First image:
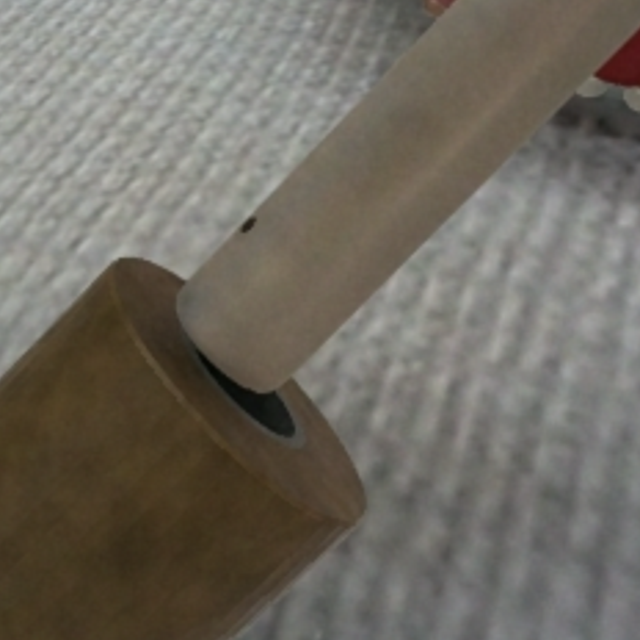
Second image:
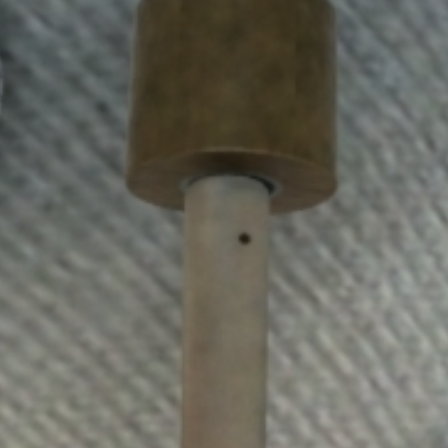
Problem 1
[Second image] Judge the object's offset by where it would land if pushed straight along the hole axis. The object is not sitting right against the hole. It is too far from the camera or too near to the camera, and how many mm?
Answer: Too near to the camera, by 8.2 mm.
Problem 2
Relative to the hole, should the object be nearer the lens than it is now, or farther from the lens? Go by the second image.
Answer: Farther
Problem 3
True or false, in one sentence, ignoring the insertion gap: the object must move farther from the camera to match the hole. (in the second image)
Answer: True, it must move farther from the camera.
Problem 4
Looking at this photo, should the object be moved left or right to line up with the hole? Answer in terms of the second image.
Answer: It should be moved right.
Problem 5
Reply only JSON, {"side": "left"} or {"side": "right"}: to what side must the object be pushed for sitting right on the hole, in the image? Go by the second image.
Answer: {"side": "right"}
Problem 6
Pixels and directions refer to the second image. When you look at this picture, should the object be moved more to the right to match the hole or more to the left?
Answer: right
